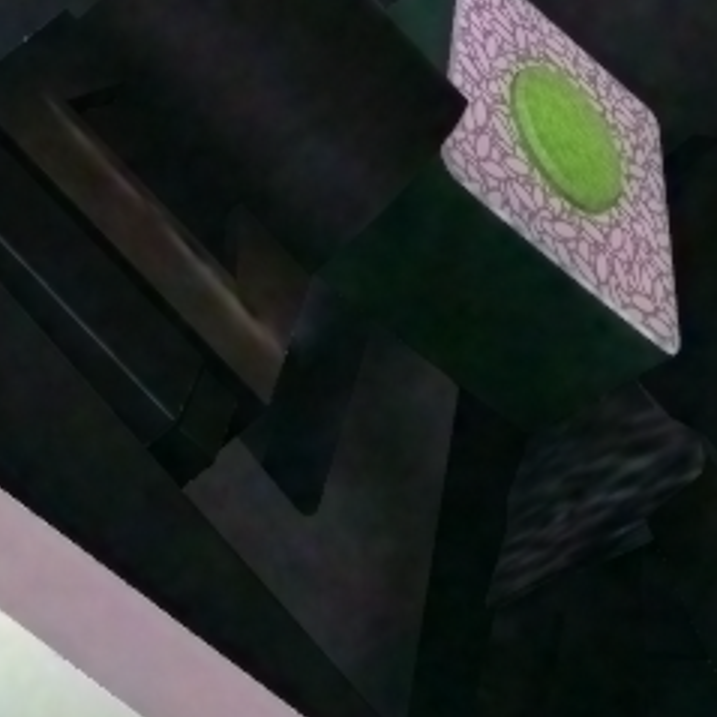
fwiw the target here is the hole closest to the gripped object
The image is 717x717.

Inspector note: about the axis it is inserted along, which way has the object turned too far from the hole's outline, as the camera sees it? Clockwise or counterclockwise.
counterclockwise
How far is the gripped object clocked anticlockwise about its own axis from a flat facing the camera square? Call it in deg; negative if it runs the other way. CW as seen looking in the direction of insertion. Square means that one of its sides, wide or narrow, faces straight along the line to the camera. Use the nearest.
35
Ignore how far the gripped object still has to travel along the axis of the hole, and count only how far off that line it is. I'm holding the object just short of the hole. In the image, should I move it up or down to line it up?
up
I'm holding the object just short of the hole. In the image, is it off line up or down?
down
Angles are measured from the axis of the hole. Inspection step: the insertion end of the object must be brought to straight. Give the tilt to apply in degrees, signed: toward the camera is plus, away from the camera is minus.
11°
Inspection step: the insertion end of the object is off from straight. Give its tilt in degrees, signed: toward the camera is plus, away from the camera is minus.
-11°
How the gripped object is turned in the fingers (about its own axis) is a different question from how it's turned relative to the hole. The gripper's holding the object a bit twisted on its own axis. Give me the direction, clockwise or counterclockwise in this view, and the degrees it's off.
Counterclockwise, 16°
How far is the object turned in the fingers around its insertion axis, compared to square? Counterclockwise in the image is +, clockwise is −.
16°
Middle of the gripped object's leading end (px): [435, 223]
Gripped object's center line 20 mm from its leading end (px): [558, 143]
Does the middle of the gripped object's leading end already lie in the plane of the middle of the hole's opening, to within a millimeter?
No
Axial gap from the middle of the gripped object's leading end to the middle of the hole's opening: 25 mm
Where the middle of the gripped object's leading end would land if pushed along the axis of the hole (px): [274, 320]
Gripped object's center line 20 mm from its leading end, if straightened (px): [571, 141]
